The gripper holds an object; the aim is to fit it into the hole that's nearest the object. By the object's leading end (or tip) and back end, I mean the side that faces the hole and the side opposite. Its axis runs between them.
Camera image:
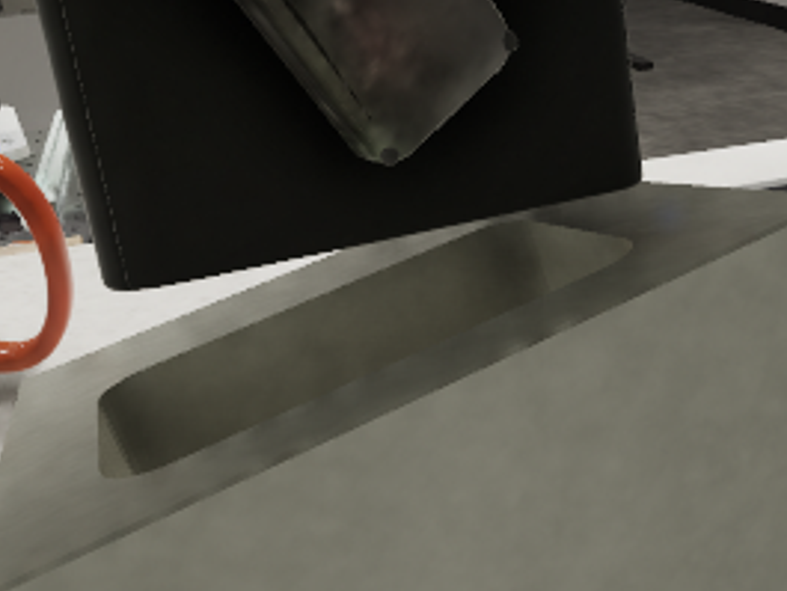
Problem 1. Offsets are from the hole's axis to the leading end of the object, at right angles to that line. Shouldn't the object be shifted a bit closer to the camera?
Yes

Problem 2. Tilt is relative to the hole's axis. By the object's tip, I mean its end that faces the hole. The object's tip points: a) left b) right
a

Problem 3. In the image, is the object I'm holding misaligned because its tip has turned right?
No

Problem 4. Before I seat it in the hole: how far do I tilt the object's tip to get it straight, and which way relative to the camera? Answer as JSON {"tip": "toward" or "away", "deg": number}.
{"tip": "away", "deg": 3}

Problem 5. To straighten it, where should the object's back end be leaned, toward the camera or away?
It should be leaned toward the camera.

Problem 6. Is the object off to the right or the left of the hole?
It's off to the right.

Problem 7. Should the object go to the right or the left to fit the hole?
It should go to the left.

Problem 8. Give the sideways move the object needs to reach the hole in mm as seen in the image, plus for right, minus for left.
-6.8 mm
